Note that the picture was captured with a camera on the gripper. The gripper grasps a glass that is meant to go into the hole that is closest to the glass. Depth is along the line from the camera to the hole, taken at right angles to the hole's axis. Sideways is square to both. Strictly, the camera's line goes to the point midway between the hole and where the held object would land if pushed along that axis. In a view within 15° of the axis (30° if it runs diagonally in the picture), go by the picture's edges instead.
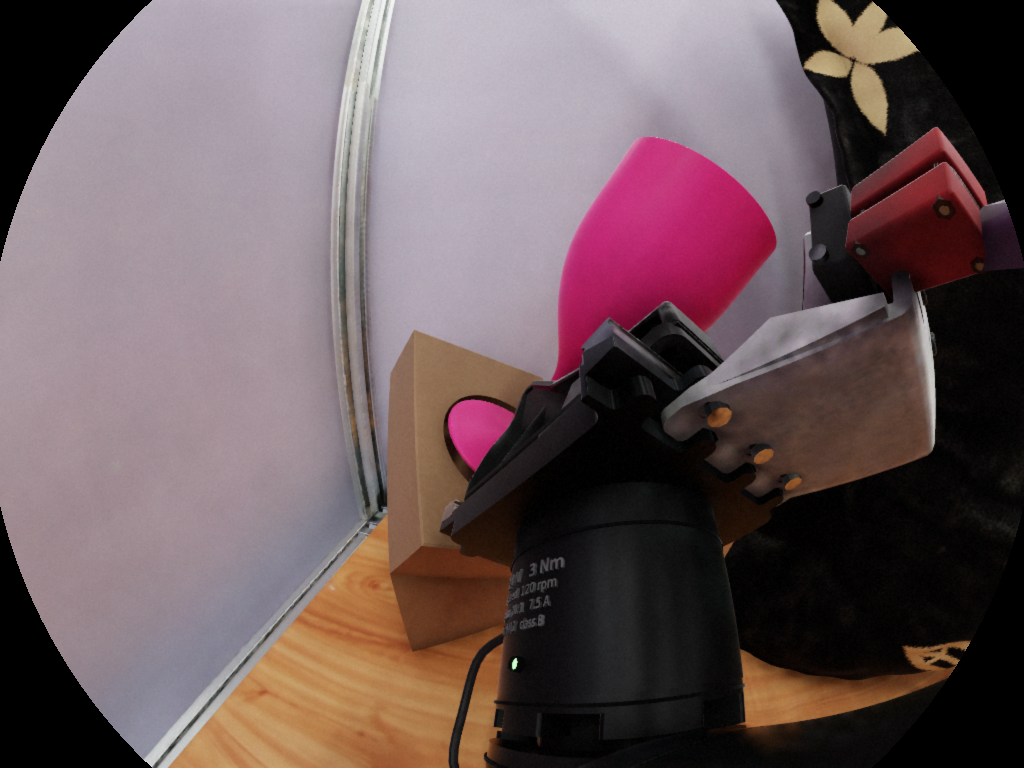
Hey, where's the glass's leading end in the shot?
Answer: (507, 448)
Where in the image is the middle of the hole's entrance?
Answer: (506, 448)
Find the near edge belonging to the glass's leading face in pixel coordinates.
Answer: (478, 477)
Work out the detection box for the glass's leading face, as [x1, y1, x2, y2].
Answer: [447, 402, 561, 503]
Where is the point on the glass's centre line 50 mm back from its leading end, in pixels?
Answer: (562, 381)
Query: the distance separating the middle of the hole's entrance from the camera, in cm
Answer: 21.2 cm
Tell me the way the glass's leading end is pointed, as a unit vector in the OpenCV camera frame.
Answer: [-0.55, 0.75, 0.37]
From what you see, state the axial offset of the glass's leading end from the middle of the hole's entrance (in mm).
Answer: 6.0 mm
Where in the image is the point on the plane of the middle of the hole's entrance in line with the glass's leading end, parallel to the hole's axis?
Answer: (502, 454)
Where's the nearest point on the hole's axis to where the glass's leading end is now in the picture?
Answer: (511, 442)
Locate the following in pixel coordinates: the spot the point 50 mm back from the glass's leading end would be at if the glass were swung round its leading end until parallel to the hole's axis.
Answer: (564, 390)
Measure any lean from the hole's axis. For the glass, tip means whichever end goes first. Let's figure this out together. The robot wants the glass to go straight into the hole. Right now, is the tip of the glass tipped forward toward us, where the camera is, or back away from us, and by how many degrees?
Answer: Forward toward us, 8.6 degrees.
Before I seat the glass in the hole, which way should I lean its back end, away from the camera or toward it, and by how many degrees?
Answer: Toward the camera, by 8.6 degrees.
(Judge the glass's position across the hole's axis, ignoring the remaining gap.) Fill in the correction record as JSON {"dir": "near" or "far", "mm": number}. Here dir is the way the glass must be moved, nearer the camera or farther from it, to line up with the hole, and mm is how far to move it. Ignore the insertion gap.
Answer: {"dir": "far", "mm": 6.8}
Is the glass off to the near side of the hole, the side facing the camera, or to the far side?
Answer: near
